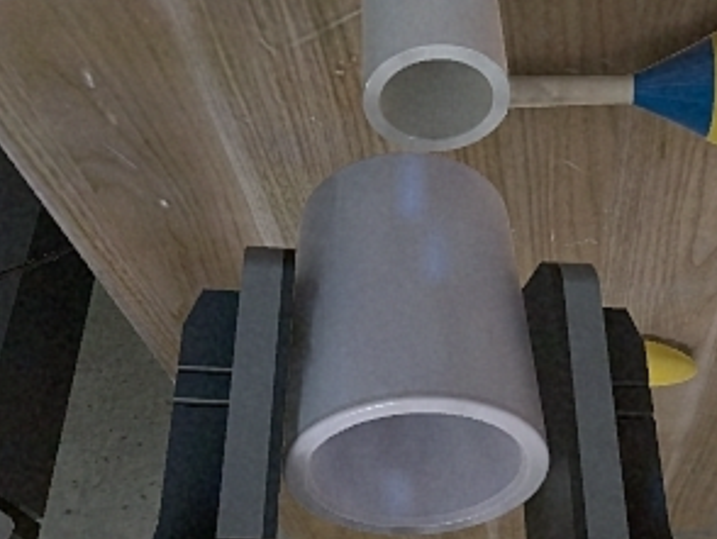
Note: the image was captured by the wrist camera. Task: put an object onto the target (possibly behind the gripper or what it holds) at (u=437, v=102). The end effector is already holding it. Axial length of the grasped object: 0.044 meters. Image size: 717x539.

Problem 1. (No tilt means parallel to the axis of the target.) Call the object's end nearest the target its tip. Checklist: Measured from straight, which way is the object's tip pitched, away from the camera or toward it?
The tip is pitched 8° away from the camera.

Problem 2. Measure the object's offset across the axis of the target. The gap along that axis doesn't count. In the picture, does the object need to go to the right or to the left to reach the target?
It needs to go to the right.

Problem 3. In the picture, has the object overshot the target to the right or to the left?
It has overshot to the left.

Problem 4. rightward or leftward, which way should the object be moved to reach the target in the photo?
rightward
